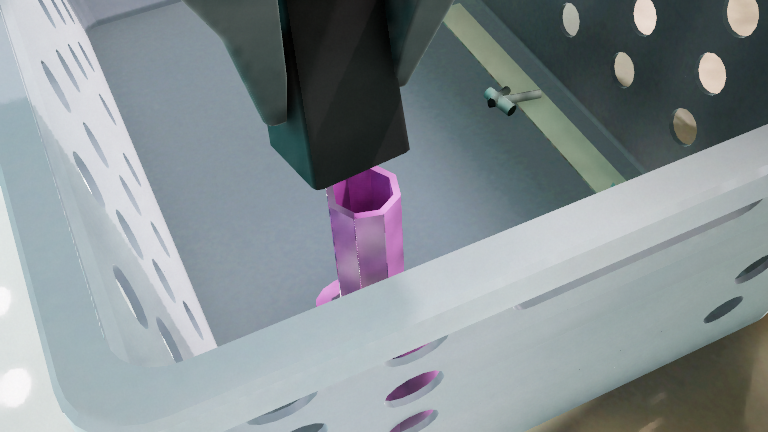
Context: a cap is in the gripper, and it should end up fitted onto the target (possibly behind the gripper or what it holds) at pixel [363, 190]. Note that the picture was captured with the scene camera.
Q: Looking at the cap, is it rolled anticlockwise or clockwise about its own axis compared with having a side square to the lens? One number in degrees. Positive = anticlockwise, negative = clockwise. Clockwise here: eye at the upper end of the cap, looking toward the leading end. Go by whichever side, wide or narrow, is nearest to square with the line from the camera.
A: 24
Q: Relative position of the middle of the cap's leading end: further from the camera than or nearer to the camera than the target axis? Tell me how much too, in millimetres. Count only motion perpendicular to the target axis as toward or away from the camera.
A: Nearer, 3 mm
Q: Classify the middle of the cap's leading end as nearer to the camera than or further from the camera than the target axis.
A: Nearer
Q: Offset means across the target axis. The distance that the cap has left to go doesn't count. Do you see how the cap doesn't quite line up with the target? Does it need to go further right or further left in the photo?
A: It needs to go further right.
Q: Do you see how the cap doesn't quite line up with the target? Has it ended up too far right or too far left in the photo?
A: It's ended up too far left.
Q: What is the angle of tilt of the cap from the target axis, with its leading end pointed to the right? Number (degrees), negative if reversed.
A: 3
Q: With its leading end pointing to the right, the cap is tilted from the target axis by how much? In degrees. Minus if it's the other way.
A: 3
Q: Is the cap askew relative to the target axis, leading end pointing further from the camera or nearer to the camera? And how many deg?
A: Nearer, 9°
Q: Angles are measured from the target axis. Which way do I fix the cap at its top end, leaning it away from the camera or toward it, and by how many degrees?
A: Toward the camera, 9°
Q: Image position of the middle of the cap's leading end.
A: x=338, y=145
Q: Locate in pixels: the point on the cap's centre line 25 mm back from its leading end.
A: x=317, y=19
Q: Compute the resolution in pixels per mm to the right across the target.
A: 5.1
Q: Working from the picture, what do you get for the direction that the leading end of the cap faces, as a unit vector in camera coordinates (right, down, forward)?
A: [0.10, 0.77, 0.63]
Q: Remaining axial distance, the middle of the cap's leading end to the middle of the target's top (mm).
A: 16 mm
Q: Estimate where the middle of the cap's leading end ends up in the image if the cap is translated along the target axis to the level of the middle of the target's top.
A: x=345, y=203
